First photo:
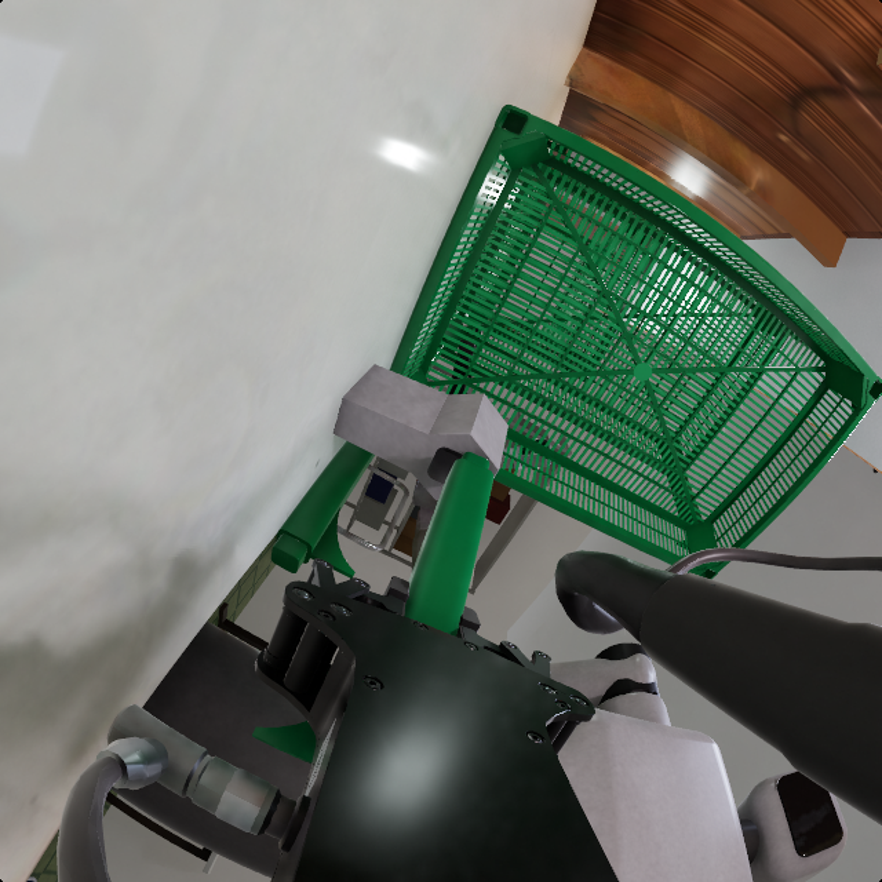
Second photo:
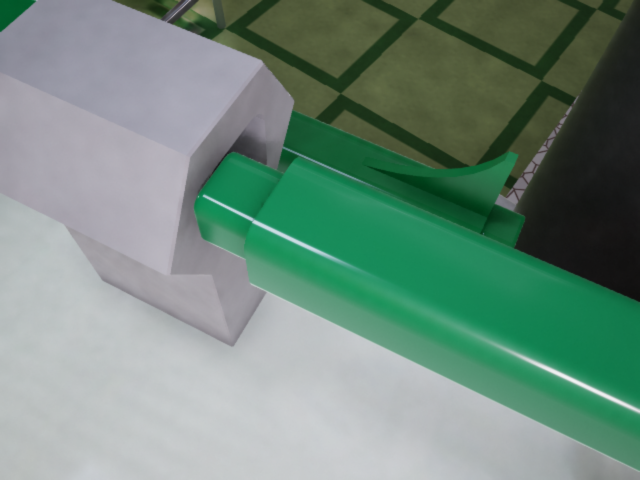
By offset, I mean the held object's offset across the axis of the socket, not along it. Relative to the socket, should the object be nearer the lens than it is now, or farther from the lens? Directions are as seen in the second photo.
Farther
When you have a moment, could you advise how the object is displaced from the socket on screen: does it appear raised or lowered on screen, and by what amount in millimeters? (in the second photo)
Lowered, 5.0 mm
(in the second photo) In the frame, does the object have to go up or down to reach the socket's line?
It has to go up in the frame.
